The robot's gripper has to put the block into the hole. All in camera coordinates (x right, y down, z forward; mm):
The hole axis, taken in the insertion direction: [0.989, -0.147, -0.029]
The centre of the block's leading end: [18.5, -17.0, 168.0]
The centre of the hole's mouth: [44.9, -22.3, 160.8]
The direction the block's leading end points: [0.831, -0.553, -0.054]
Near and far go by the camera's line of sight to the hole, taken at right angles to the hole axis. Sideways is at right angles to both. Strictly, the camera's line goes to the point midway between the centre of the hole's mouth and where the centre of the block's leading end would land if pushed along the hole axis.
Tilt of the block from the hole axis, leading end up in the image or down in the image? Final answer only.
Up
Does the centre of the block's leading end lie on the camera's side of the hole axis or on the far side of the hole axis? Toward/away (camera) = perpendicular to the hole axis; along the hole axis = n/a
Far side
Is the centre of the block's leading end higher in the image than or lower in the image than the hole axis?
Lower
